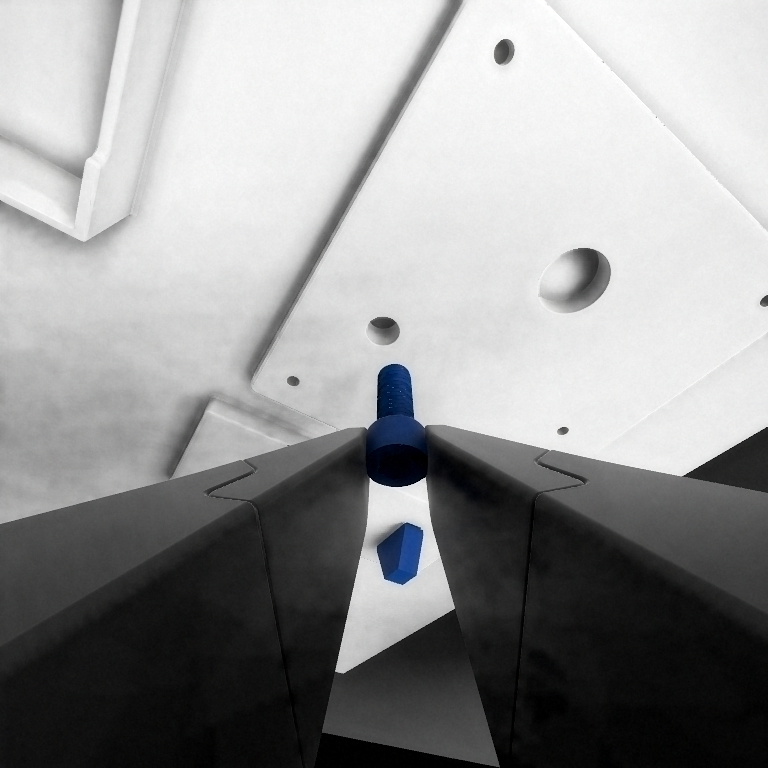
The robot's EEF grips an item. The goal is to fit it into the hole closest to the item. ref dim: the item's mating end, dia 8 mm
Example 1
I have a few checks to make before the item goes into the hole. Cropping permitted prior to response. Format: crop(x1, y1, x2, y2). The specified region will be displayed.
crop(300, 250, 550, 500)
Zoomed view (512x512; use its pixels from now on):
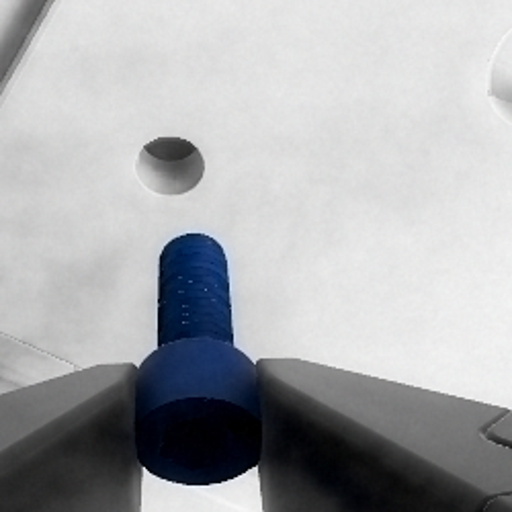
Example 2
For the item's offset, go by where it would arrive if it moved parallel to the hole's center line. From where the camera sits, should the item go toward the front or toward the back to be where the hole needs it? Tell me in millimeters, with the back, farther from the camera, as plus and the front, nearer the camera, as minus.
-2.5 mm
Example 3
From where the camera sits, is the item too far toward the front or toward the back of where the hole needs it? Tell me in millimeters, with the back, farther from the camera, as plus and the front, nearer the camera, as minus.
+2.5 mm
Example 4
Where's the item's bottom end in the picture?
[193, 260]
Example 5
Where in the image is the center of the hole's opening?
[169, 167]
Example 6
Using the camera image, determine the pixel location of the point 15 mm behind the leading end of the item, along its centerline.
[195, 347]
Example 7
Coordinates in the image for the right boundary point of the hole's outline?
[203, 167]
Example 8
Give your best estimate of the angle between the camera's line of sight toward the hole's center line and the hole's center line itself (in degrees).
31.2
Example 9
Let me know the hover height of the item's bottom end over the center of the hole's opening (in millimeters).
17.0
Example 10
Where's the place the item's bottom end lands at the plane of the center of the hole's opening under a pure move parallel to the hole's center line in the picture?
[191, 183]
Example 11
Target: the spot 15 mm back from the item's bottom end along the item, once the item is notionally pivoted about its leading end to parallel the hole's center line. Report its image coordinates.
[194, 348]
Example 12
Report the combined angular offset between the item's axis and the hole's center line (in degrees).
0.5
